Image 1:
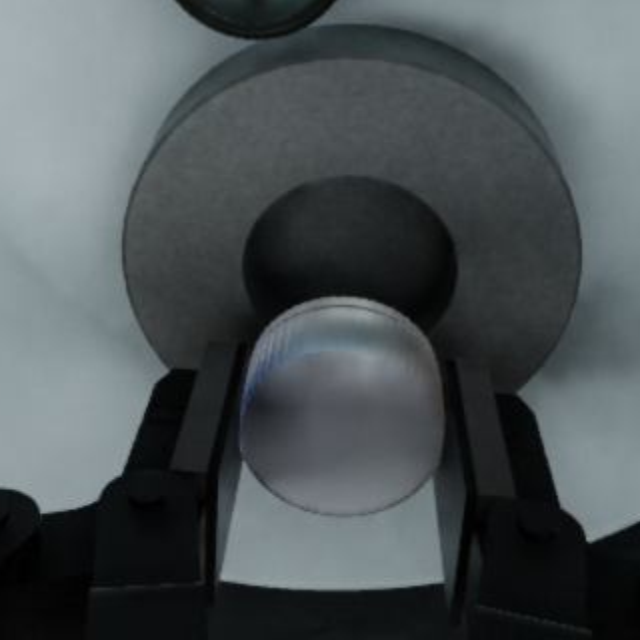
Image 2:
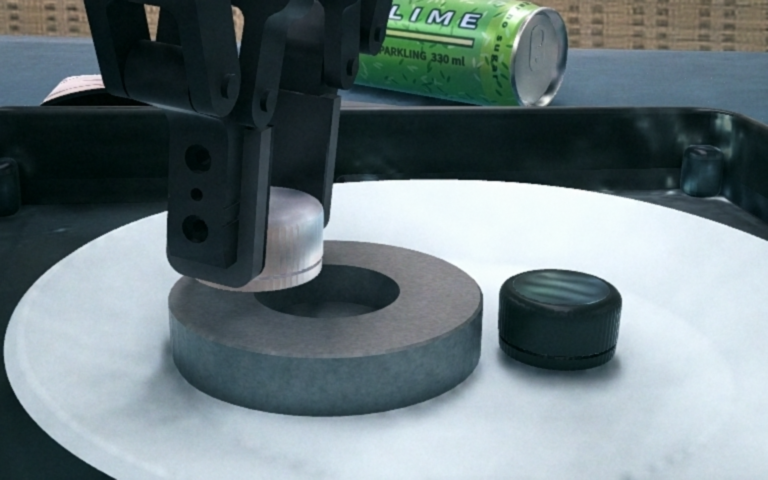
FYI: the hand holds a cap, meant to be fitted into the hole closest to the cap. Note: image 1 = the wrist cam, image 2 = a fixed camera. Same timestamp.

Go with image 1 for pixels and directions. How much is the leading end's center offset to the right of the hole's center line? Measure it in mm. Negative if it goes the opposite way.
-0.3
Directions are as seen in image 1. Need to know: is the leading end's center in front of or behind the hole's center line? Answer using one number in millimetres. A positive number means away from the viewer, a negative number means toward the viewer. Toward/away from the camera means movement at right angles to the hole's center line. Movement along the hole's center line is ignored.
18.8
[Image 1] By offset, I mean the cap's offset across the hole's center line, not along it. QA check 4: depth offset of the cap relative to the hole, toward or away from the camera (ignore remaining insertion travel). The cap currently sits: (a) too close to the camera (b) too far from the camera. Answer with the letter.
b
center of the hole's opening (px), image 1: (349, 272)
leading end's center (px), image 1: (343, 375)
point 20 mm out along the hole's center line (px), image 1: (346, 343)
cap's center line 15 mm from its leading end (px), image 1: (340, 434)
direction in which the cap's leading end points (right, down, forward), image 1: [0.05, -0.43, 0.90]
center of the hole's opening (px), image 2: (326, 289)
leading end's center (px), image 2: (256, 268)
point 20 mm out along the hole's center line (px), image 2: (326, 211)
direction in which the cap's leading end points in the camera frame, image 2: [-0.01, 0.95, 0.32]
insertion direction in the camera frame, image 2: [-0.02, 0.95, 0.32]
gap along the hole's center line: 2.9 mm
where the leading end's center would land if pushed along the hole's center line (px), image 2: (256, 279)
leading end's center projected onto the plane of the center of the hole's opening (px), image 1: (343, 364)
